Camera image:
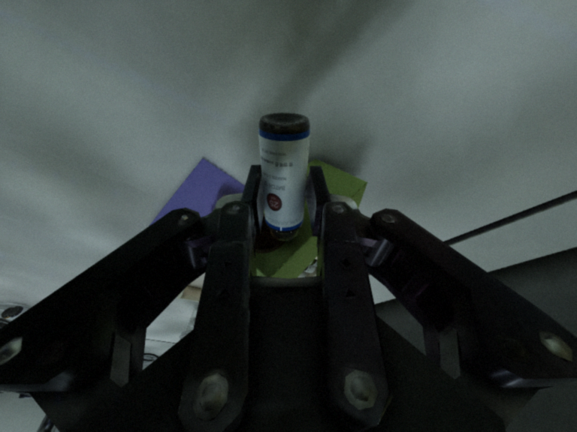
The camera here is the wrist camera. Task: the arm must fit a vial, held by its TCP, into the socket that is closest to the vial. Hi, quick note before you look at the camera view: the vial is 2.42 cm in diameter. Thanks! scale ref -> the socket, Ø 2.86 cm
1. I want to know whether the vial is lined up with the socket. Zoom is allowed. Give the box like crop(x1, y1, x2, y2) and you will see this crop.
crop(130, 80, 370, 320)
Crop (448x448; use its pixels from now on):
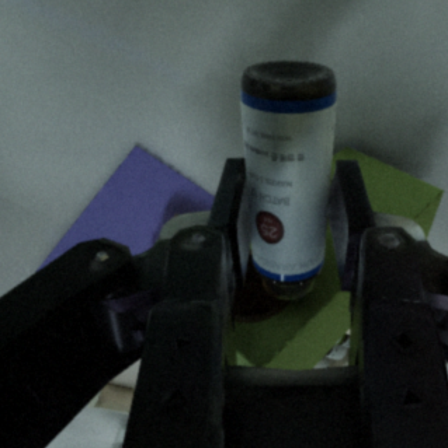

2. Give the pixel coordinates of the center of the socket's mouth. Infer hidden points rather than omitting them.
(250, 283)

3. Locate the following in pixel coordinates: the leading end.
(288, 281)

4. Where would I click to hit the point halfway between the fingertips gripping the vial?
(288, 185)

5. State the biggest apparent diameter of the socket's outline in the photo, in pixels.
78

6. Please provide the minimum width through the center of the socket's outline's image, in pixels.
60

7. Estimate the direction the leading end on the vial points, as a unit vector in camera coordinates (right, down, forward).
[-0.01, 0.78, 0.63]

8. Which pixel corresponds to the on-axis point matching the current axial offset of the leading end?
(248, 275)

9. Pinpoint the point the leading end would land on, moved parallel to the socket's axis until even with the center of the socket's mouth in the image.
(288, 289)

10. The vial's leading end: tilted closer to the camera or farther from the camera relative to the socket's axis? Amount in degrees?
9° closer

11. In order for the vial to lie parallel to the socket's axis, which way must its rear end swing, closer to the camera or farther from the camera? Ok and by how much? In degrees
9° closer

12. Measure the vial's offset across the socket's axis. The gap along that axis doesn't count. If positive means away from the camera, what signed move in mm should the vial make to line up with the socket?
+5 mm

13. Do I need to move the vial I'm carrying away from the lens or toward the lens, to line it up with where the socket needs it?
I need to move it away from the lens.

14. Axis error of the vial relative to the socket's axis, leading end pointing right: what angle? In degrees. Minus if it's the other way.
-2

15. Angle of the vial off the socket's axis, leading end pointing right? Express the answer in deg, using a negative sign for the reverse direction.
-2
